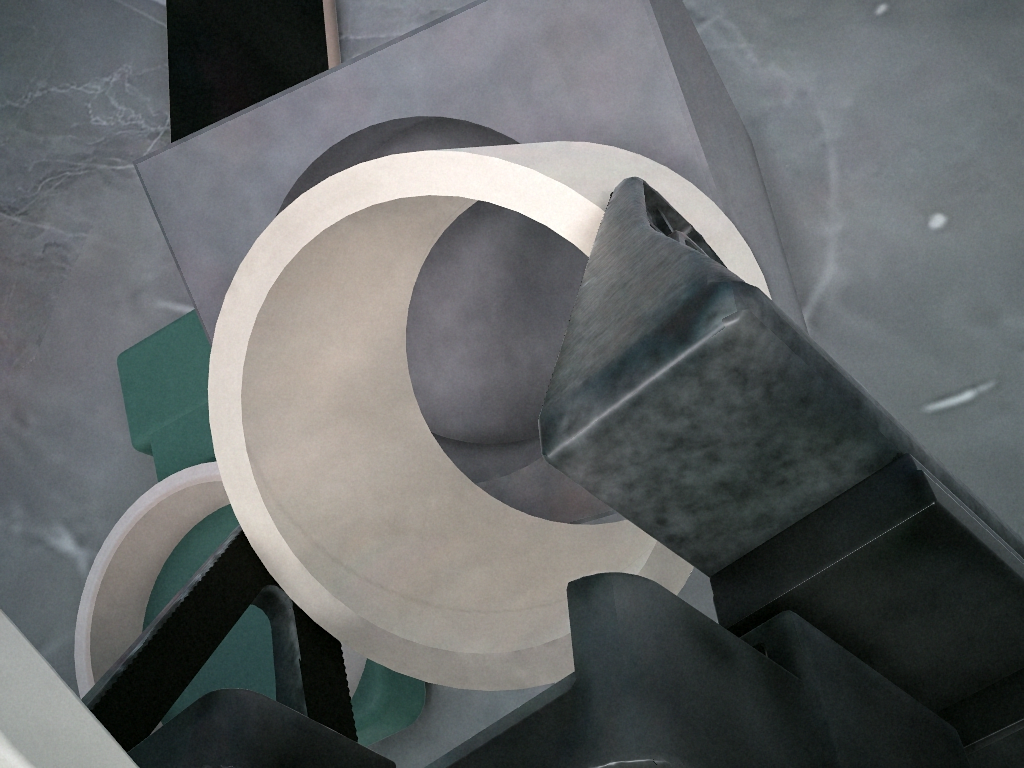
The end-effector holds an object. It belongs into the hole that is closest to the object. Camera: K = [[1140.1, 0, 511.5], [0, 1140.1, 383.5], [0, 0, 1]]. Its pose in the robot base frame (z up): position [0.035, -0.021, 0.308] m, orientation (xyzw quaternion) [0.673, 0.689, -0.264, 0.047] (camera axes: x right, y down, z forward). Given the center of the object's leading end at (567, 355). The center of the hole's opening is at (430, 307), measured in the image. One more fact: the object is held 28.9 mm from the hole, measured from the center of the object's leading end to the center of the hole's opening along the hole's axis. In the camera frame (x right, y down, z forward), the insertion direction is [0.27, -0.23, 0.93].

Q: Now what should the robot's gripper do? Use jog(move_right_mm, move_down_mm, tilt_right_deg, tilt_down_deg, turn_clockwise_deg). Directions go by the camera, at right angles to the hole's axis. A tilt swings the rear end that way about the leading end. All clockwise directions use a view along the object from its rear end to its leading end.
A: jog(-37.7, -2.3, 5, 1, 0)

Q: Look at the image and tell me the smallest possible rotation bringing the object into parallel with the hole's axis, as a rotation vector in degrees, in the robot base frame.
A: [-4, 1, 2]

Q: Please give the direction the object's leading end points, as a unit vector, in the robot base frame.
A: [-0.50, -0.07, -0.86]

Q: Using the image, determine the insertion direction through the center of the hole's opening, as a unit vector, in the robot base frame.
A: [-0.52, -0.15, -0.84]

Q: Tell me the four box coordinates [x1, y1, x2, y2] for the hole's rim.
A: [262, 116, 614, 485]

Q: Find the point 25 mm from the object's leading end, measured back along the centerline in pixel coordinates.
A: (522, 383)

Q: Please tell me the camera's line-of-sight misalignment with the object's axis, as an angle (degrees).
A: 21

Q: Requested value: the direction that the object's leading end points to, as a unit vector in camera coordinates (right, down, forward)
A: [0.35, -0.22, 0.91]

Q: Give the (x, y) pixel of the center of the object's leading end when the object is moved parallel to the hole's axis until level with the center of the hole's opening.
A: (597, 326)
